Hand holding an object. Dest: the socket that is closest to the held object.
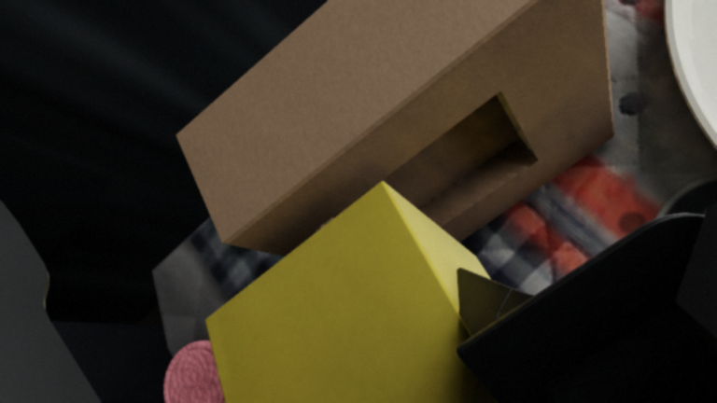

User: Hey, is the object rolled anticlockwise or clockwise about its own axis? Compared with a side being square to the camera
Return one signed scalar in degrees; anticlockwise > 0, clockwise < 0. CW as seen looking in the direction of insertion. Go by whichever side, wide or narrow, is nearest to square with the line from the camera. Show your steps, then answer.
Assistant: Across its leading end, its midline runs from (278, 339) to (436, 222)
Square to the camera, that would run from (258, 328) to (445, 239)
So it's rolled about 22° anticlockwise
Final answer: 22

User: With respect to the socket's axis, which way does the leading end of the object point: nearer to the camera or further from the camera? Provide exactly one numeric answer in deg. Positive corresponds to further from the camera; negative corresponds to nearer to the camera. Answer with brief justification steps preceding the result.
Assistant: If it were straight, the object would be seen about 73° from end-on
It's seen about 61° from end-on
Its back end leans 73 - 61 = 12° nearer to the camera, so its leading end points further from the camera
Final answer: 12

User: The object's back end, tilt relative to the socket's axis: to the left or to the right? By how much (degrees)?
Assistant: Left, 1 degree

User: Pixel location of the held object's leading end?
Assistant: (353, 283)

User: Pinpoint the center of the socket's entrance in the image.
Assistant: (439, 191)

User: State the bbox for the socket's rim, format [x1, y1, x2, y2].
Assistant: [313, 90, 538, 258]

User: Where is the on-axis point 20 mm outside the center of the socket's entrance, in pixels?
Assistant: (475, 246)

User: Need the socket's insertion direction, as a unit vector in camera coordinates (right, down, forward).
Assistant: [-0.46, -0.79, 0.42]

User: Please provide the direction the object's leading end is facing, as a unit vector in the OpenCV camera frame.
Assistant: [-0.38, -0.71, 0.59]

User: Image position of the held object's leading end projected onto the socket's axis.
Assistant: (462, 226)

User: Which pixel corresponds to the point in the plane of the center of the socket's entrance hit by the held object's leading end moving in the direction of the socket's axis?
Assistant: (333, 245)
